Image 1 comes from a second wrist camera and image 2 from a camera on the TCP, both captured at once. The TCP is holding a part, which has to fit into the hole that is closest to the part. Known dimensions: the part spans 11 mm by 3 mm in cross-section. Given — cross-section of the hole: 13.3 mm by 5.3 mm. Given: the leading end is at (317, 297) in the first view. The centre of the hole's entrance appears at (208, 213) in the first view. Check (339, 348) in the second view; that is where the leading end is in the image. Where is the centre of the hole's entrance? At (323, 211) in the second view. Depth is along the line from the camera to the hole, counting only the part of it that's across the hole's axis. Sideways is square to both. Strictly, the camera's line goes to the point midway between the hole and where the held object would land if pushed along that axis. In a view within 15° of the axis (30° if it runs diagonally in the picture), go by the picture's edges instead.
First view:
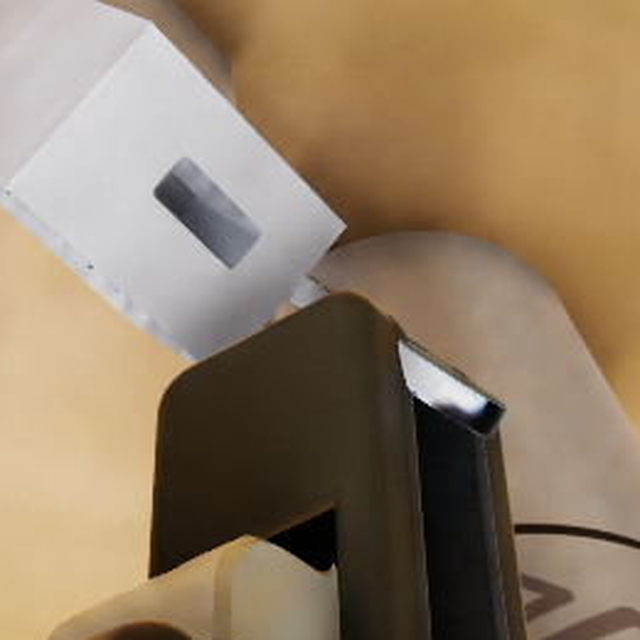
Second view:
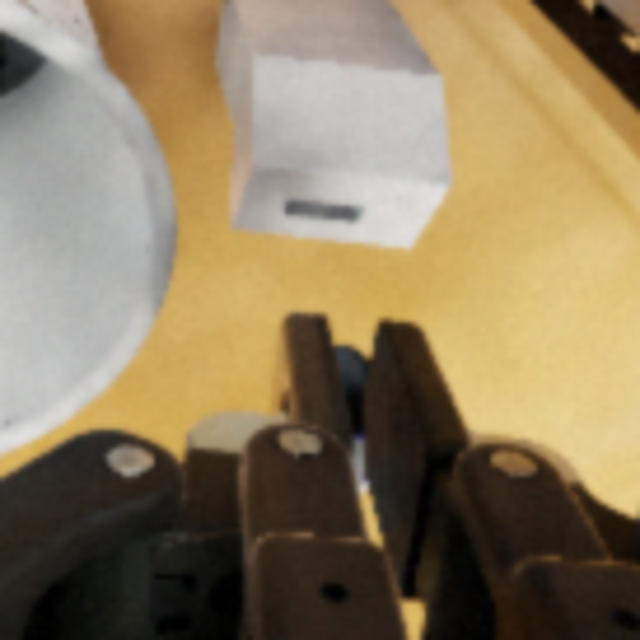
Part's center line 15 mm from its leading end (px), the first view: (413, 365)
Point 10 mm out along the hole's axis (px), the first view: (256, 239)
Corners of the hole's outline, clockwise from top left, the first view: (184, 152), (264, 232), (231, 271), (150, 193)
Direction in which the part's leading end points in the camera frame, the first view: [-0.55, -0.29, 0.79]
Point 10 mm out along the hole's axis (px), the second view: (324, 263)
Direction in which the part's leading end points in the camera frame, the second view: [0.11, -0.81, 0.58]
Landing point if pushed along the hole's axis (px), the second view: (335, 205)
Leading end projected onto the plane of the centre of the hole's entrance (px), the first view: (183, 221)
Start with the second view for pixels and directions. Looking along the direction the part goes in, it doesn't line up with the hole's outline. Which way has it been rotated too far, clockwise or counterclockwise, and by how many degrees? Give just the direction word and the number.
counterclockwise 11
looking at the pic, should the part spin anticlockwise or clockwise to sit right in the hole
clockwise
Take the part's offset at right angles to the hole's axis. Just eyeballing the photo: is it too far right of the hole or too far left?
It's too far right.
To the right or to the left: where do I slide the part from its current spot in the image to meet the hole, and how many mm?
To the left, 2.1 mm
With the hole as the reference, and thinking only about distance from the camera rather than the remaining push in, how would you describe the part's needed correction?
Further from the camera
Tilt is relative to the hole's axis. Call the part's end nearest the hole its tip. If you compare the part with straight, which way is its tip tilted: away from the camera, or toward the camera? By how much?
Away from the camera, 4 degrees
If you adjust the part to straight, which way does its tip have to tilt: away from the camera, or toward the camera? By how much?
Toward the camera, 4 degrees
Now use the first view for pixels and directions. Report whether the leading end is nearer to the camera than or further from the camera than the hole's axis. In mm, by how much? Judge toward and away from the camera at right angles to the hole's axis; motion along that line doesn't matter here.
2.1 mm nearer
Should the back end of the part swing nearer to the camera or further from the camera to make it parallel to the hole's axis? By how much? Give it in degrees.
4° nearer
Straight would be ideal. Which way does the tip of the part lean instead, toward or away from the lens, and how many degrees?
Toward the lens, 4°
